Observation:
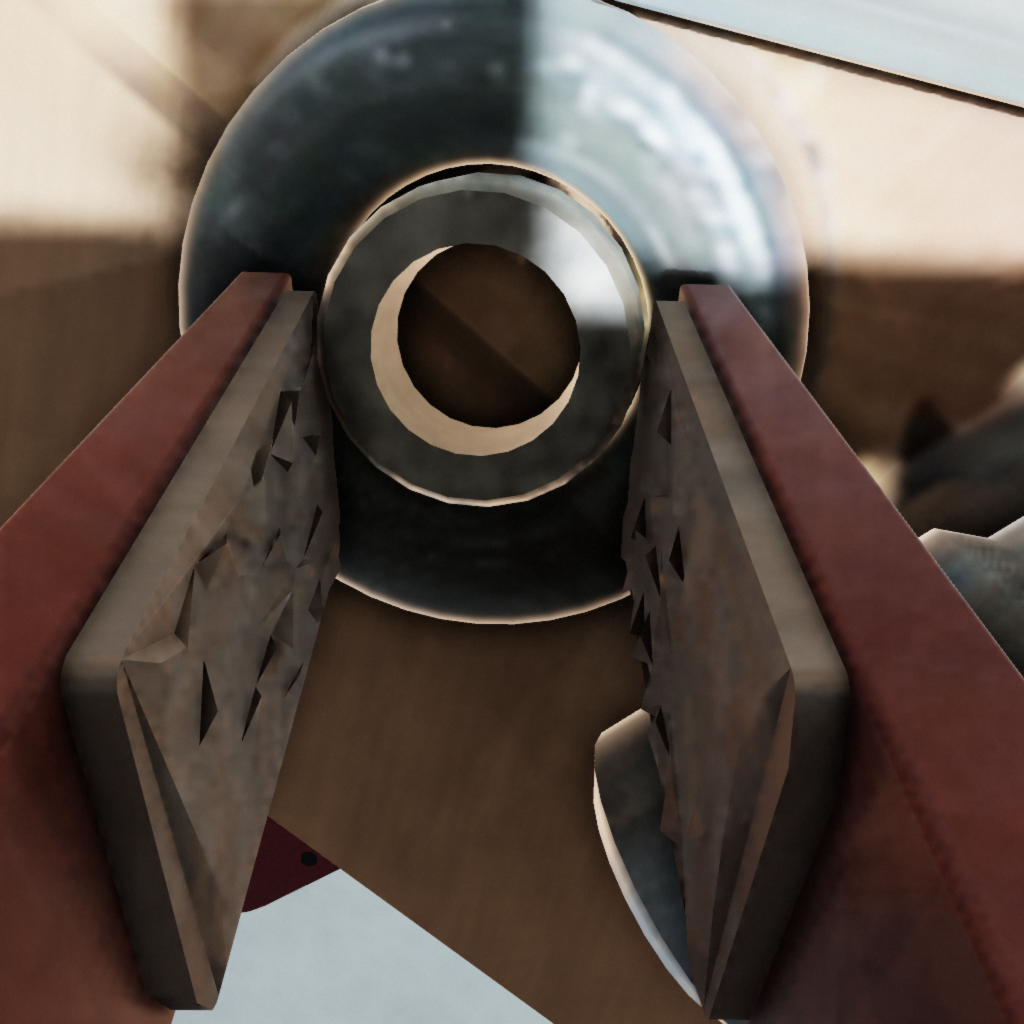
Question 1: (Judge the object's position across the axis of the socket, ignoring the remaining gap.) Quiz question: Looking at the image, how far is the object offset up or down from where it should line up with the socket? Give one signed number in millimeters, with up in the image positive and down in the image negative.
+1.1 mm
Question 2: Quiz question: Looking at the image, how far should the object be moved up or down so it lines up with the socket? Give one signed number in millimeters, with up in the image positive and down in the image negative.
-1.1 mm
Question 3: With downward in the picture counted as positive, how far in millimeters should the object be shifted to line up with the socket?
+1.1 mm
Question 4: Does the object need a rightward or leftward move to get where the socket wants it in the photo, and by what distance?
Leftward, 1.1 mm
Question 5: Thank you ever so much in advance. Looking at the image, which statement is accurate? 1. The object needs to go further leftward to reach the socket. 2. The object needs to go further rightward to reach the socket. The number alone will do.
1
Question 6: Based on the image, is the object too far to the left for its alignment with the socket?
No
